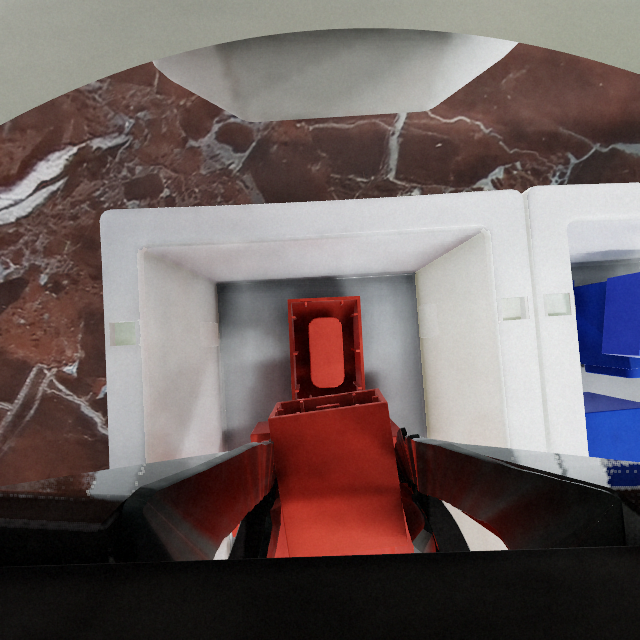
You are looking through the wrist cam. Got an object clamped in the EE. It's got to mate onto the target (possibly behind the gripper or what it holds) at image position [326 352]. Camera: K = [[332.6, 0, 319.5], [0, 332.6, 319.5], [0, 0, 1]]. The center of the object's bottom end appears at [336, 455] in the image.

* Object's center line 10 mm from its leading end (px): [337, 471]
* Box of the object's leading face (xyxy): [276, 387, 396, 522]
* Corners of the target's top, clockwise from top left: [286, 298], [360, 295], [366, 406], [292, 411]
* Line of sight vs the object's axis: 24 degrees
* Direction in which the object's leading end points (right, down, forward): [0.03, -0.03, 1.00]

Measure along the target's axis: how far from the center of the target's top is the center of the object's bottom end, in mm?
Unclear when looking along the axis: probably 37 to 52 mm. A look from the side would settle it.
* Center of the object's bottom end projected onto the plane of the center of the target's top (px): [329, 422]

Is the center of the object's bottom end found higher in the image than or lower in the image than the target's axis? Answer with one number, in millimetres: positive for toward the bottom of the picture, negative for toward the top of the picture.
30.0

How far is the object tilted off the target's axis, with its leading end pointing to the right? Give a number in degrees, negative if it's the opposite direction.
3

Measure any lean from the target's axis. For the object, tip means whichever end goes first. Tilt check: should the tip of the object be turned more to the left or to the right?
left

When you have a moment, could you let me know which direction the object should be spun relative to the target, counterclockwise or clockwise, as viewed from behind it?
Clockwise

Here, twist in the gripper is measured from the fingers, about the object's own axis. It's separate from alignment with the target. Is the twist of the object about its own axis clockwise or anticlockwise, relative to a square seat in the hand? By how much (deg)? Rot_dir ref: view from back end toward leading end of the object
5 degrees anticlockwise
